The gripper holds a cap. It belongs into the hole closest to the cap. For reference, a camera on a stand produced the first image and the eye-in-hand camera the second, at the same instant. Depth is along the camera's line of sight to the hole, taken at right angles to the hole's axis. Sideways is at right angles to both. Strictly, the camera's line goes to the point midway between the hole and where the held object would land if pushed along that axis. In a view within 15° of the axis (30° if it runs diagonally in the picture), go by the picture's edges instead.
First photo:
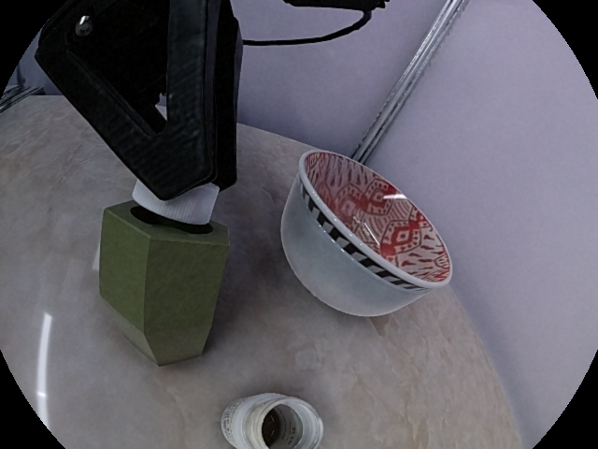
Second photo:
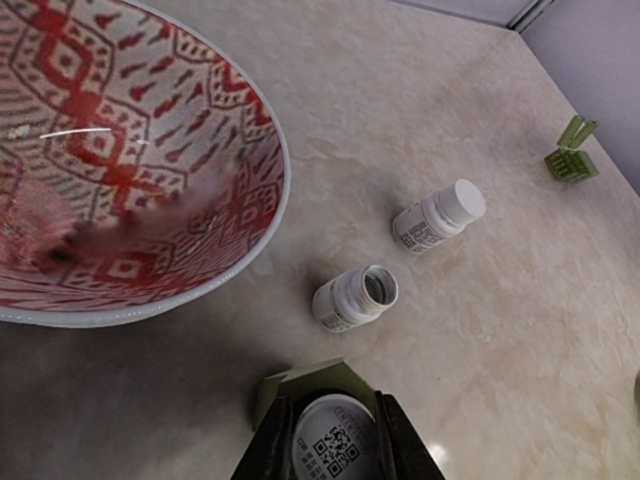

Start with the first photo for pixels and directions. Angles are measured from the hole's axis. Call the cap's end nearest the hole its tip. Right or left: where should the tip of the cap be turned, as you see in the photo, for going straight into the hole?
right
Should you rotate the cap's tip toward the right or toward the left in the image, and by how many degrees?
Toward the right, 5.4°
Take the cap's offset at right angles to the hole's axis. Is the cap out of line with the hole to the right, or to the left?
left
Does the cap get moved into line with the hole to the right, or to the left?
right
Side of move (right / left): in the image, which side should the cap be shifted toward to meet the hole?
Right
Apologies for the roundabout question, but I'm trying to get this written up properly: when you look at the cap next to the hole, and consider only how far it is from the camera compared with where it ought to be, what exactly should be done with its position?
Move it farther from the camera
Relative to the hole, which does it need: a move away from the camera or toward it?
away
